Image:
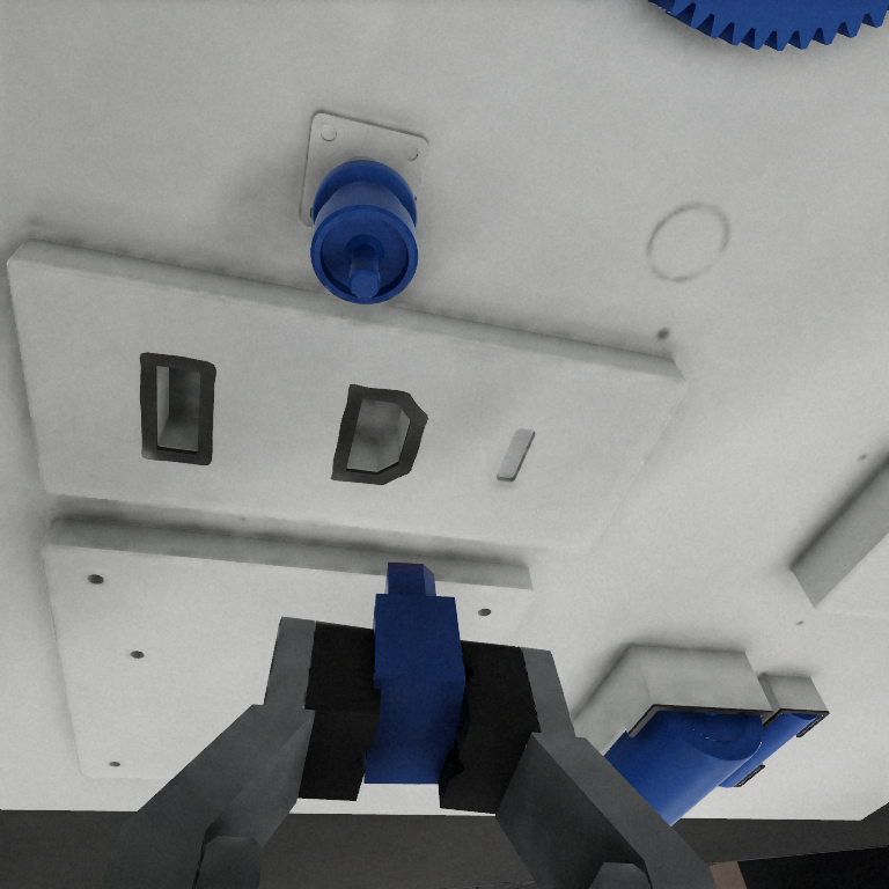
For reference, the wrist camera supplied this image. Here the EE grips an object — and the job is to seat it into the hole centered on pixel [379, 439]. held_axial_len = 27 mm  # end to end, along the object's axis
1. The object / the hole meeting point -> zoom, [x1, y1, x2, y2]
[160, 310, 670, 820]
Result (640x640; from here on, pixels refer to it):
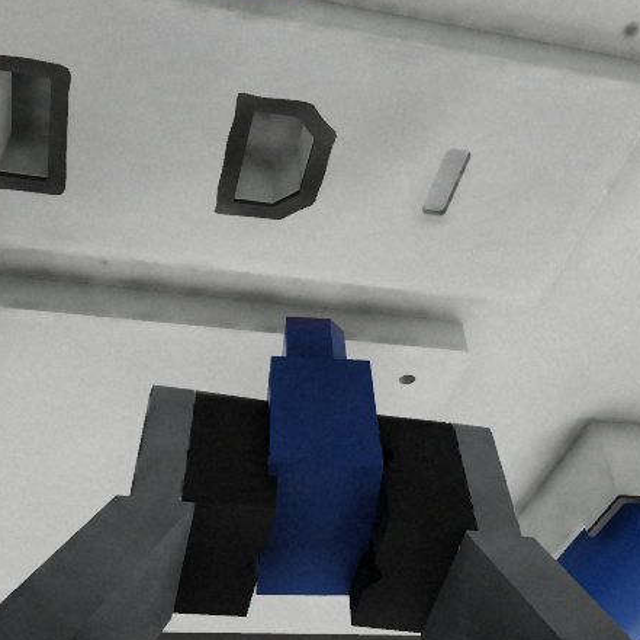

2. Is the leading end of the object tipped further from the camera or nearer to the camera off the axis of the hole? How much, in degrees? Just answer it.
further, 12°

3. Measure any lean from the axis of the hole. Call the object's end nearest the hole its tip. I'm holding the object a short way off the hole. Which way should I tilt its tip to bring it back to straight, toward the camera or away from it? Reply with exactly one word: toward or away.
toward

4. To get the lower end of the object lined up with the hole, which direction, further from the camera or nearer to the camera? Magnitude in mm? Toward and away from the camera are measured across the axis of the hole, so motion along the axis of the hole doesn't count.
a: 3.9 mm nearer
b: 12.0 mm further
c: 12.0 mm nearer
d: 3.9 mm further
c

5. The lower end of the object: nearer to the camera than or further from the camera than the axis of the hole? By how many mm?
further, 12.0 mm
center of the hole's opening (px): [275, 162]
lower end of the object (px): [309, 366]
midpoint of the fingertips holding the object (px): [311, 435]
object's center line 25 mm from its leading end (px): [316, 520]
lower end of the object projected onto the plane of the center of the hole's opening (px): [302, 218]
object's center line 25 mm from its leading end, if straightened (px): [318, 546]
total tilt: 12°
